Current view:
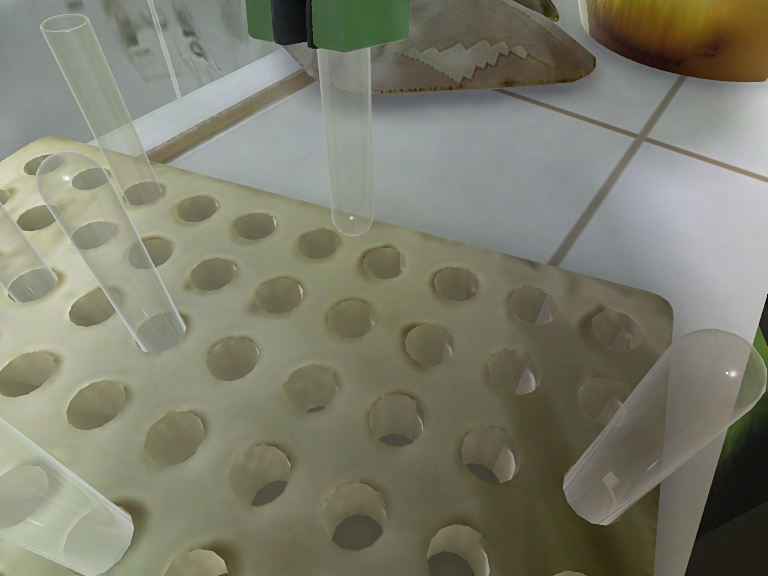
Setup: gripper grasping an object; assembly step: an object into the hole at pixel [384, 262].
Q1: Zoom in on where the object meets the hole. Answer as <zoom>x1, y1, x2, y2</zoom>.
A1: <zoom>230, 90, 510, 370</zoom>
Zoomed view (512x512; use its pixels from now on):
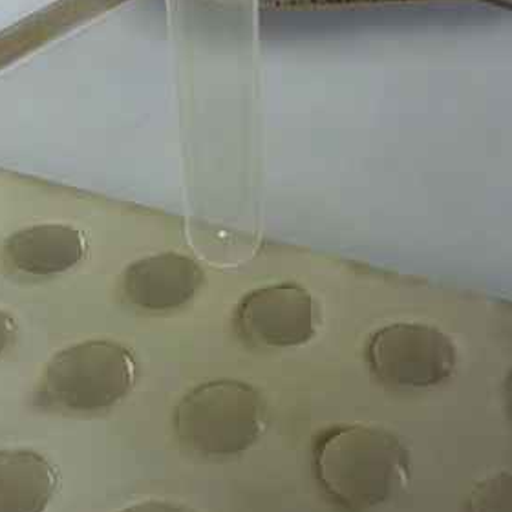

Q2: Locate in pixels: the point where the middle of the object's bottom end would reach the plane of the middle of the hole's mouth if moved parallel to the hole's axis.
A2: [228, 295]

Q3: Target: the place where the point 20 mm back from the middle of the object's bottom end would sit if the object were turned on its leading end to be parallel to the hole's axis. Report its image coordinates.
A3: [220, 150]

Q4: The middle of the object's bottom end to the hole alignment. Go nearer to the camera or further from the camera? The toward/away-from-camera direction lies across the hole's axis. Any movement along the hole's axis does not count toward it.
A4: nearer

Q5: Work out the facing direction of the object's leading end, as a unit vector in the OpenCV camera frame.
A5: [0.01, 0.75, 0.66]

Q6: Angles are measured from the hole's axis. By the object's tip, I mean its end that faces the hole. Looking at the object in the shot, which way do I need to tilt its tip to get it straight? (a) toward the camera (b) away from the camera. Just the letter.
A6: b

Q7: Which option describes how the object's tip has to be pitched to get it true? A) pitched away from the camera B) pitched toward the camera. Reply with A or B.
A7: A

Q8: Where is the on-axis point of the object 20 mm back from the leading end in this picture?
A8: [219, 139]

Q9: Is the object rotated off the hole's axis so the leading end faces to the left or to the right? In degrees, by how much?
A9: 0.4° right

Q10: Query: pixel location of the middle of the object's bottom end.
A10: [226, 260]

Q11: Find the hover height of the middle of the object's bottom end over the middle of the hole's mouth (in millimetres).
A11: 7.5

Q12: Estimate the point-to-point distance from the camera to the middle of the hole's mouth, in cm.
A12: 13.8 cm

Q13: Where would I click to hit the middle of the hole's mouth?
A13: [283, 316]
